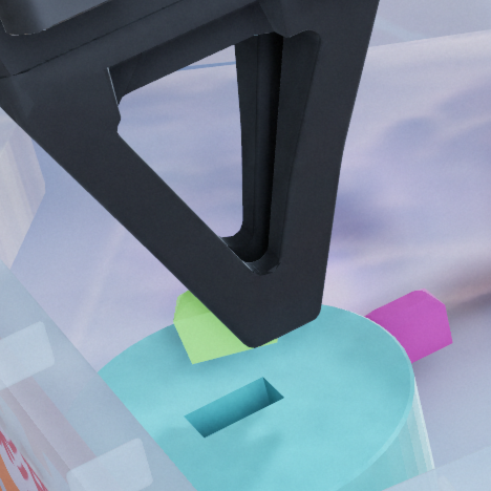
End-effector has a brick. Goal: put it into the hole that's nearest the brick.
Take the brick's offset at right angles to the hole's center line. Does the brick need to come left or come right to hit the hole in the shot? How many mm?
Left, 4 mm
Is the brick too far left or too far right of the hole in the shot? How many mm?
Right, 4 mm
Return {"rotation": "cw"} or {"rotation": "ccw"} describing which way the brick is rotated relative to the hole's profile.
{"rotation": "cw"}
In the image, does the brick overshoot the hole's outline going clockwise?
Yes.
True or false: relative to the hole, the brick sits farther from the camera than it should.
True
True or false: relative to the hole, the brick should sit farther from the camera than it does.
False
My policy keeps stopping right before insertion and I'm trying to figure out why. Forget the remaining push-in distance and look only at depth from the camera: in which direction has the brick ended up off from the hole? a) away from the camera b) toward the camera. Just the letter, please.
a
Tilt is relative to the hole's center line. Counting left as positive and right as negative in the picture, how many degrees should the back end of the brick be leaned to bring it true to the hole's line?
-7.1°
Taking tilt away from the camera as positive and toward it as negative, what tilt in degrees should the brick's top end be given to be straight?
-3.2°
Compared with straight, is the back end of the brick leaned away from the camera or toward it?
Away from the camera
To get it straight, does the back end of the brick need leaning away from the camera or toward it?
Toward the camera
